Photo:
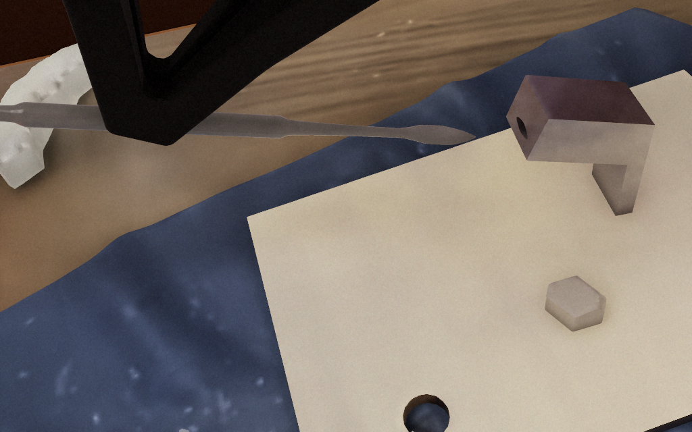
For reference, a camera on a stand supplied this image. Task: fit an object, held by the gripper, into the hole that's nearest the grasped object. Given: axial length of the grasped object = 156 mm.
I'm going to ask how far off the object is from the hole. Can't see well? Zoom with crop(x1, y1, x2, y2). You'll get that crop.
crop(370, 30, 580, 240)
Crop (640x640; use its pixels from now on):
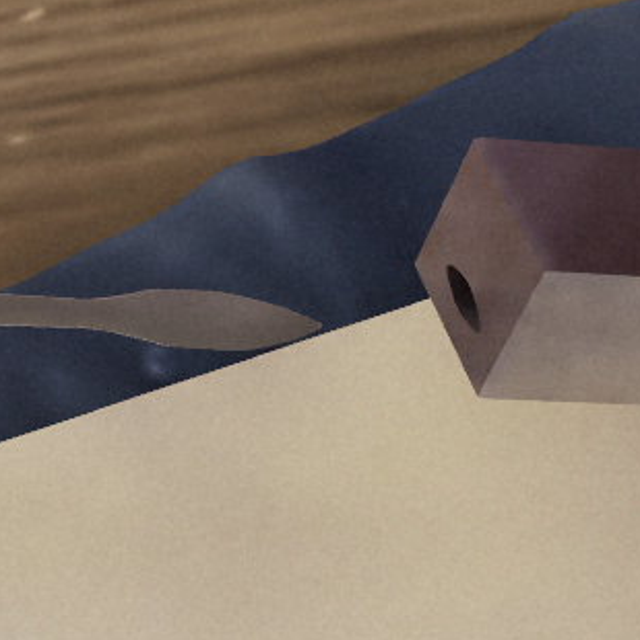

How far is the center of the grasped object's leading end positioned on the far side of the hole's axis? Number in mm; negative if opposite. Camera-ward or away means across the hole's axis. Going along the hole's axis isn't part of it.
8.9

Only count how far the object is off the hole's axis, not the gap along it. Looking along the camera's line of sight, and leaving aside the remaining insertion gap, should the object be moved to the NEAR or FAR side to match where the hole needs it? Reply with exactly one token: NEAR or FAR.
NEAR

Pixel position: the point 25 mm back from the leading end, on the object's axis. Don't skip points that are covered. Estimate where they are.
(36, 312)

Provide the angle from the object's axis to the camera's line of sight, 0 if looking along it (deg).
65°

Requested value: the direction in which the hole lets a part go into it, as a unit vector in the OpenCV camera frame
[0.97, 0.02, 0.23]

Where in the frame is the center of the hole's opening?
(463, 297)

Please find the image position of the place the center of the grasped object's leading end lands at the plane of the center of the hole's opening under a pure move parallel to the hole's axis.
(408, 329)

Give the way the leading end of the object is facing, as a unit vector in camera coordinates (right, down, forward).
[0.97, 0.01, 0.24]

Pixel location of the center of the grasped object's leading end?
(321, 325)
